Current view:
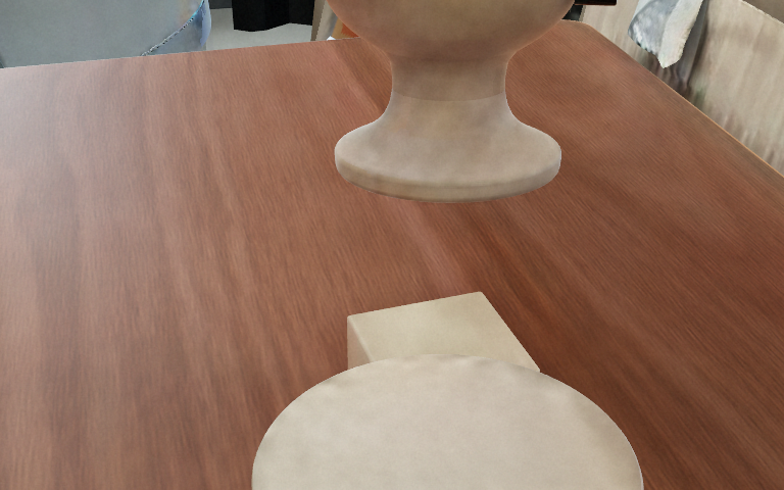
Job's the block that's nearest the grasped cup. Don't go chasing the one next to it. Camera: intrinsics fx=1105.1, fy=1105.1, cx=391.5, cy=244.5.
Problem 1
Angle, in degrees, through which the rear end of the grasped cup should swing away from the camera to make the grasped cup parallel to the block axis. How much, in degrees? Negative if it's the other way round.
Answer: -7
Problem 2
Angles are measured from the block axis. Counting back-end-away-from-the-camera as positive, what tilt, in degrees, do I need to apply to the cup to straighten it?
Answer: -7 degrees
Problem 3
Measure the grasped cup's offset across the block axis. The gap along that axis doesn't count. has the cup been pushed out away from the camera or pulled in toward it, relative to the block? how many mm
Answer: pushed out away from the camera, 11.9 mm
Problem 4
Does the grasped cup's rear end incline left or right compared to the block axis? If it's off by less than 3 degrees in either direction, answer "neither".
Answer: neither
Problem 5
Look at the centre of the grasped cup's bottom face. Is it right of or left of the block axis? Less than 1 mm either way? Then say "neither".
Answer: neither
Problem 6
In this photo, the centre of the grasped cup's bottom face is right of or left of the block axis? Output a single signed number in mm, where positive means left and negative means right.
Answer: -0.6
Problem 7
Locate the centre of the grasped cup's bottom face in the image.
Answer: (447, 167)
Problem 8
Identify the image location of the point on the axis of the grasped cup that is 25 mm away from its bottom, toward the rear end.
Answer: (449, 32)
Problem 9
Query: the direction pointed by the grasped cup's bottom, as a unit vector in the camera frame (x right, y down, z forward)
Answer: [0.01, 0.93, 0.38]
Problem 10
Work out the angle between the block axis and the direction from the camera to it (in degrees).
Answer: 56 degrees
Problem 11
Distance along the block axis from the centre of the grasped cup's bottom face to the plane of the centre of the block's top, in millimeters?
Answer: 30.7 mm
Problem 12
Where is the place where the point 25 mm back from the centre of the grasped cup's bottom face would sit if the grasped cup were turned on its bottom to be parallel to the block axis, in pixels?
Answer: (449, 37)
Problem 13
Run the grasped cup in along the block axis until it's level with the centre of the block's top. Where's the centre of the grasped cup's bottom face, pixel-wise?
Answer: (444, 306)
